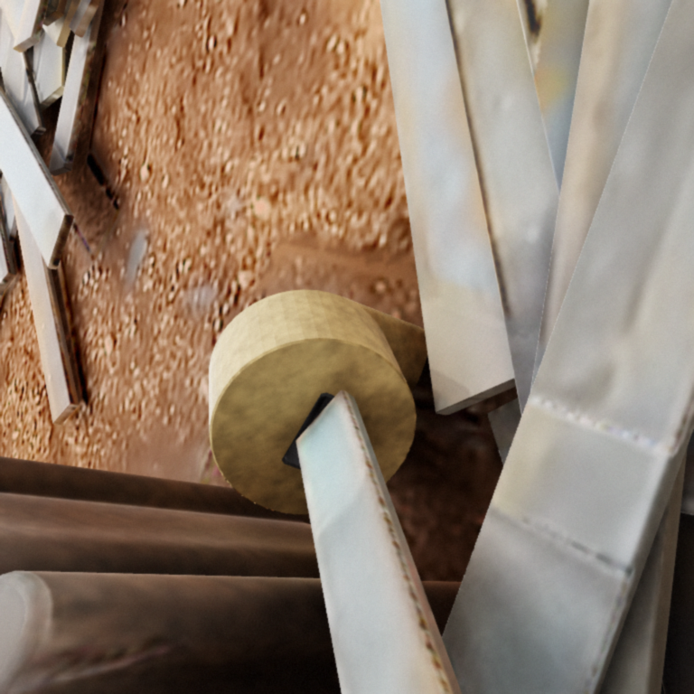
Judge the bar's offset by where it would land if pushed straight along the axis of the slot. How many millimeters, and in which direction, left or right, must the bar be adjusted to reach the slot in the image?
3.4 mm, left
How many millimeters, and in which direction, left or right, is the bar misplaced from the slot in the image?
3.4 mm, right
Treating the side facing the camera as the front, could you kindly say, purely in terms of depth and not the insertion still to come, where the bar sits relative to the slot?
In front of it
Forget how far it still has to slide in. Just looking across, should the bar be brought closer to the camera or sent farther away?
farther away
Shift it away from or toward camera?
Away
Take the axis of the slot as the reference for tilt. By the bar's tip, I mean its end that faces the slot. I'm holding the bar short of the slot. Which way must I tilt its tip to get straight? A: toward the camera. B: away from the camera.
A
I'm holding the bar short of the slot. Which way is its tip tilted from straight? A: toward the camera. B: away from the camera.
B
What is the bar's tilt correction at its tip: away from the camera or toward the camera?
The tip needs 5° toward the camera.
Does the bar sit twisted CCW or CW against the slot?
It sits twisted 12° CW.
